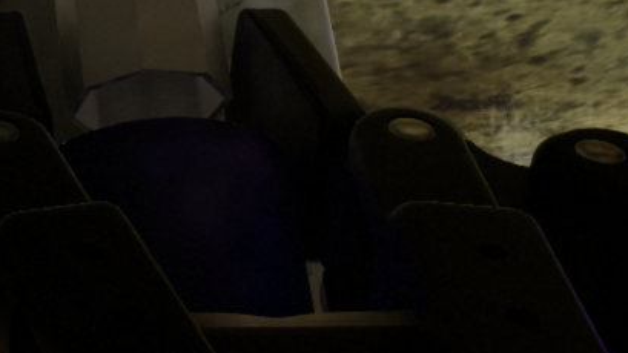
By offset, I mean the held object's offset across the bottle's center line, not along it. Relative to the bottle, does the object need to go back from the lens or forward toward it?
Back from the lens, 2.0 mm.

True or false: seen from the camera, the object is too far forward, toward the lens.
True

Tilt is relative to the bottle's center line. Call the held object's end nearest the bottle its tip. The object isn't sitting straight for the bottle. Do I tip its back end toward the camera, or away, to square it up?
Away

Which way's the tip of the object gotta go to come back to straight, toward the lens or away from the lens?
Toward
